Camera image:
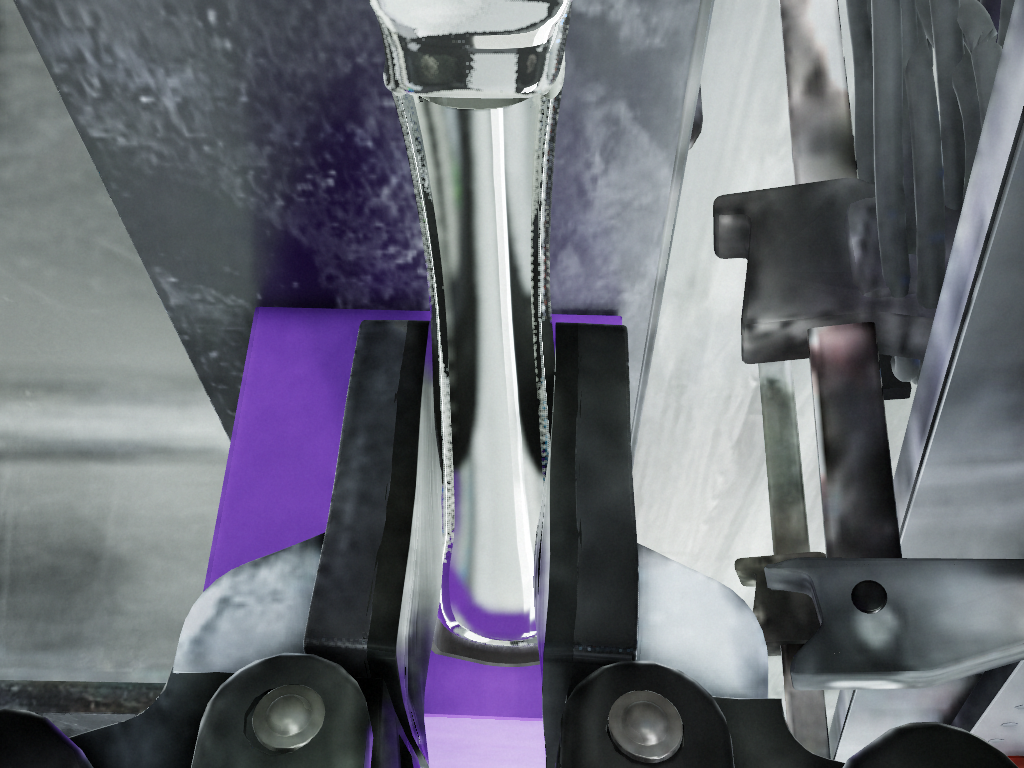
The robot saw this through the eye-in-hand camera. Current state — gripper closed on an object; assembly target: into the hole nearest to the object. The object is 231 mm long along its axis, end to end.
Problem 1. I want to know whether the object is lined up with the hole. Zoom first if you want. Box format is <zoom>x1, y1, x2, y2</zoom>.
<zoom>320, 350, 680, 710</zoom>
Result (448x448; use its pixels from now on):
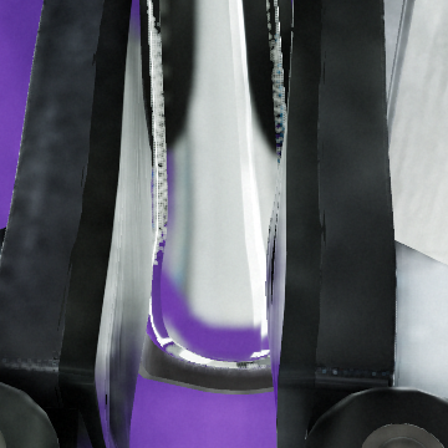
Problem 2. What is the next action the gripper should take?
It's lined up and straight, so guide it straight in.
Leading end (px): [234, 339]
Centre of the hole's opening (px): [233, 344]
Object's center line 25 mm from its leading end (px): [230, 256]
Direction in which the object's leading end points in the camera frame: [0.01, 0.52, 0.86]
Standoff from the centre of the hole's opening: 1.9 mm
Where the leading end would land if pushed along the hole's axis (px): [234, 344]
